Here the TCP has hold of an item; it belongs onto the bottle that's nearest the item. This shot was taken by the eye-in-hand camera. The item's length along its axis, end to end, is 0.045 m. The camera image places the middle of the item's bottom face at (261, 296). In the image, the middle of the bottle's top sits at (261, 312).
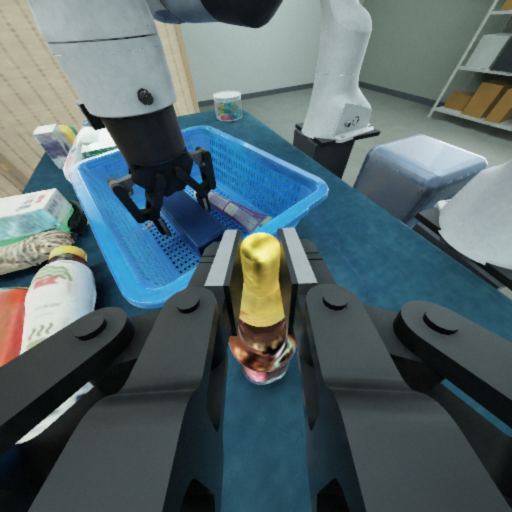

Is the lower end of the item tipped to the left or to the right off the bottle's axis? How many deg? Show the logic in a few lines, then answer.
Lower end at (261, 296)
30 mm back along its center line: (260, 267)
If it were straight, that would be at (260, 267)
The difference has a component of 0.5 px to the right
At about 2.21 px/mm, that's 0.5 / 2.21 = 0.2 mm
Its top leans asin(0.2 / 30) = 0° that way
Answer: 0°
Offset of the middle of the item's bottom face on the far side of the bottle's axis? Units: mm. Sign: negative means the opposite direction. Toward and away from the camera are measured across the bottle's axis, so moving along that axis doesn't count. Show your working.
Lower end at (261, 296), bottle at (261, 312)
Gap along the axis ≈ 12.4 mm
Pushed straight on, it lands at (261, 305)
Its miss has a component of 7.6 px further from the camera
Scale that way ≈ 1.55 px/mm
Offset = 7.6 / 1.55 = 4.9 mm
Answer: +4.9
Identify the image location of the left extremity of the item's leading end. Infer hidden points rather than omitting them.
(231, 297)
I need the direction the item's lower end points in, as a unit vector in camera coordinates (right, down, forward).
[0.03, 0.60, 0.80]
